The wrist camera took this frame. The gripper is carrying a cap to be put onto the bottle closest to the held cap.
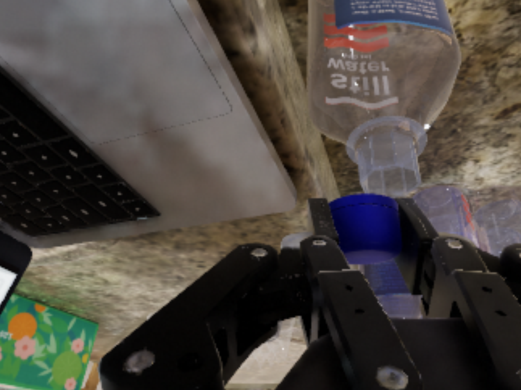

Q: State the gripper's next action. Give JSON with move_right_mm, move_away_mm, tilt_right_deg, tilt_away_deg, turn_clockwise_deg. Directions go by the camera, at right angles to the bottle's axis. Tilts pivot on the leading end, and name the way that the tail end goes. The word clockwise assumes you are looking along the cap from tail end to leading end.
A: {"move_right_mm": 12.6, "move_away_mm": -5.7, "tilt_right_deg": 1, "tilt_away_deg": -11, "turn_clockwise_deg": 0}
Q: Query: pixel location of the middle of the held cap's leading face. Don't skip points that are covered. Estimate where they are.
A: [360, 207]
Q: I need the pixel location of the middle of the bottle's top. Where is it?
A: [390, 182]
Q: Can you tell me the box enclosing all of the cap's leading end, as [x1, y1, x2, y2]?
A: [323, 193, 397, 220]
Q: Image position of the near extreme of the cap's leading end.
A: [357, 193]
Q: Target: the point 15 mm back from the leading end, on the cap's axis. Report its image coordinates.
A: [363, 243]
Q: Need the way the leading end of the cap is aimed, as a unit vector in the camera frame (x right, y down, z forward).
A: [0.00, -0.93, 0.36]
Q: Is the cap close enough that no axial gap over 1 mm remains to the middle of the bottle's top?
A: No
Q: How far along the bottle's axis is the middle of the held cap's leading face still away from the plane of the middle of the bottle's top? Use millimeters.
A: 6.8 mm
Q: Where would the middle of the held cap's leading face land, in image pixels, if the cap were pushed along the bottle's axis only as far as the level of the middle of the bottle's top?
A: [359, 194]
